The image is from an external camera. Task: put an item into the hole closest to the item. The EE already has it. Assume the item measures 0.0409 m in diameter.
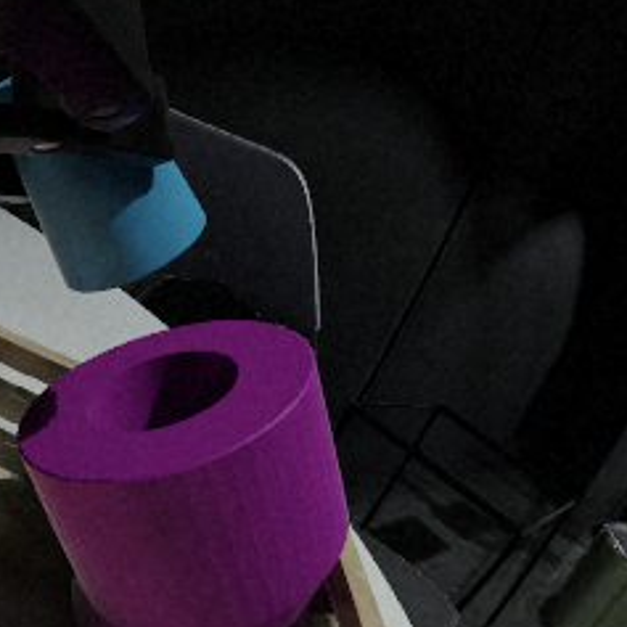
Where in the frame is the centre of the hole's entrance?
(161, 388)
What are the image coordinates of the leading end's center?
(134, 248)
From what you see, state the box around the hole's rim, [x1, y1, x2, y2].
[86, 350, 238, 432]
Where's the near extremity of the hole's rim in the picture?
(172, 424)
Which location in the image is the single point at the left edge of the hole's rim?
(86, 411)
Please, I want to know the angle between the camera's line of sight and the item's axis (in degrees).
69
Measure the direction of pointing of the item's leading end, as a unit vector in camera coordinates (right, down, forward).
[0.41, 0.85, 0.34]
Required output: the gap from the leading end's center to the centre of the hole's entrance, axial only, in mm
39.1
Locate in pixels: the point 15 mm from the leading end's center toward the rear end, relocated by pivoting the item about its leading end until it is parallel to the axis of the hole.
(118, 194)
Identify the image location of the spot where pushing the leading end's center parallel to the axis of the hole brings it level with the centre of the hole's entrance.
(175, 377)
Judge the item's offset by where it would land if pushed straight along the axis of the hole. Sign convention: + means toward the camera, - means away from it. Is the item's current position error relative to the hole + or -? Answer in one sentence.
The error is -.
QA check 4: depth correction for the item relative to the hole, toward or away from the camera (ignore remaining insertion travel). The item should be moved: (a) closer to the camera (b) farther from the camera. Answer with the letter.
a
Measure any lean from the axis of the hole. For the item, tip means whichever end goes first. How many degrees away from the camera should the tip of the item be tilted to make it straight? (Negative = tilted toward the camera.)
-6°
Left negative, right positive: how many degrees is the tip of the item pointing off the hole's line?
9°
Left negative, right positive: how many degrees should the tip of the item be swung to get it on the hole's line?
-9°
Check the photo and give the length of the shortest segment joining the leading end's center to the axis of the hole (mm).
6.1
